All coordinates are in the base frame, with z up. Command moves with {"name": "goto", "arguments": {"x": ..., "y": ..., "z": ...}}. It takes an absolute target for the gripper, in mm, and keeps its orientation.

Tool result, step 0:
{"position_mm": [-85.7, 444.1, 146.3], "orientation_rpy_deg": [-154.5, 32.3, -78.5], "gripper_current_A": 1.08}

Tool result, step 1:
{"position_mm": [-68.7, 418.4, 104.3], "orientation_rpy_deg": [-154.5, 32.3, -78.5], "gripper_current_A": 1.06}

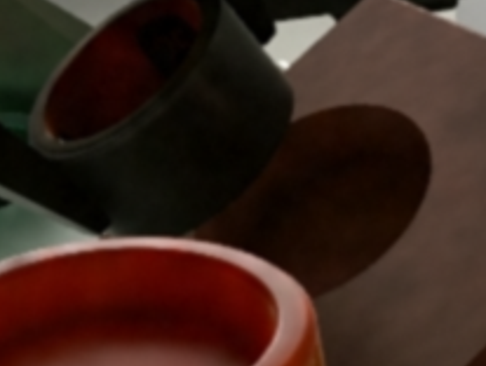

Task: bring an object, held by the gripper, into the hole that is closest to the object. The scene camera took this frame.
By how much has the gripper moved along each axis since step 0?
[17.0, -25.7, -42.0]

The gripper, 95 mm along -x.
{"name": "goto", "arguments": {"x": -163.7, "y": 418.4, "z": 104.3}}
